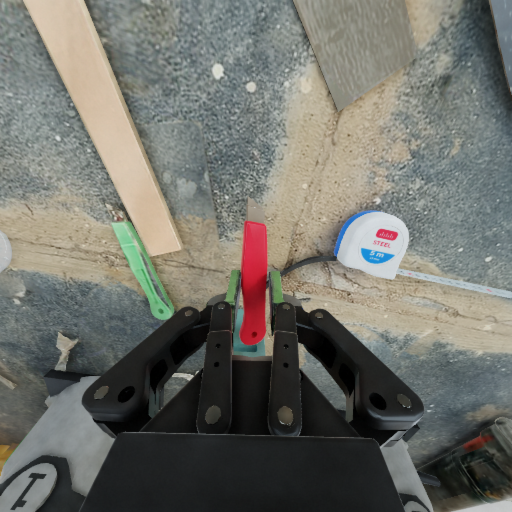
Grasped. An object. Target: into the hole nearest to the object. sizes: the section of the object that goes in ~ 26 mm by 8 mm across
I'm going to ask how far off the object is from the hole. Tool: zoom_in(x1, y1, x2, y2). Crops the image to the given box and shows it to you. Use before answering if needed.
zoom_in(190, 250, 310, 370)
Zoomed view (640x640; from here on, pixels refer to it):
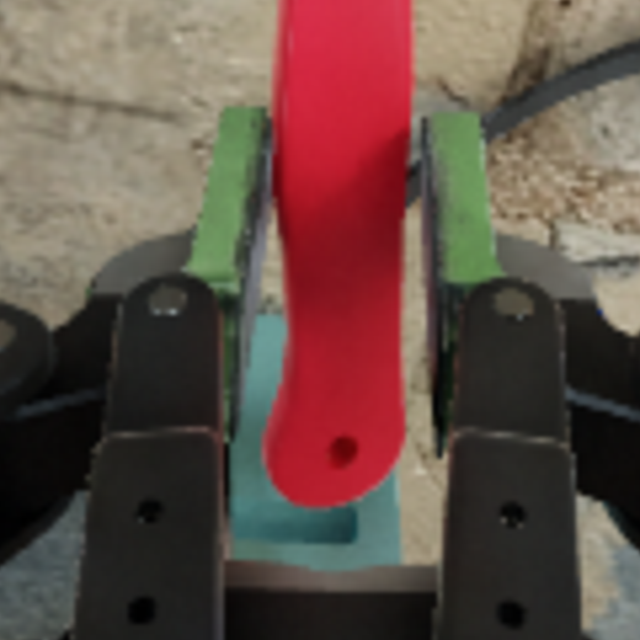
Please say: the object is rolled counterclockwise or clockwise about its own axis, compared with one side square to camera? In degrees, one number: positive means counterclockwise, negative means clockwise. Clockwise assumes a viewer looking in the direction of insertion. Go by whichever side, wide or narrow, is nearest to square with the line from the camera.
19.1
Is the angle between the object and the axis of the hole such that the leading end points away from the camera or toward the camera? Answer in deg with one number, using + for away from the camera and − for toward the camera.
0.3
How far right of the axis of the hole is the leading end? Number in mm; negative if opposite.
8
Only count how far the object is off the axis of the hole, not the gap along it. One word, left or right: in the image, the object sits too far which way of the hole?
right
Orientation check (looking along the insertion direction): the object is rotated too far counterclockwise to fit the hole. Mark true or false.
True
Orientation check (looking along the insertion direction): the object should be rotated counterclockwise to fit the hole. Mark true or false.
False
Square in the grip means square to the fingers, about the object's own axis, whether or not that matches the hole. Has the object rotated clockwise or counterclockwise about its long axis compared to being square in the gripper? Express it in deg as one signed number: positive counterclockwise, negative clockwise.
20.4
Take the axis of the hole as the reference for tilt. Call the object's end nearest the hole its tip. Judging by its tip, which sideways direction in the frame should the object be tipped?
Left
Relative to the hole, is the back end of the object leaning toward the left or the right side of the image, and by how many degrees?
Toward the left side, 4.2 degrees
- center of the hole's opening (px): (285, 521)
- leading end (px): (333, 493)
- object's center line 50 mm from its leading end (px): (336, 271)
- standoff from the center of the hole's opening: 8 mm
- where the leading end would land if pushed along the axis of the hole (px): (330, 523)
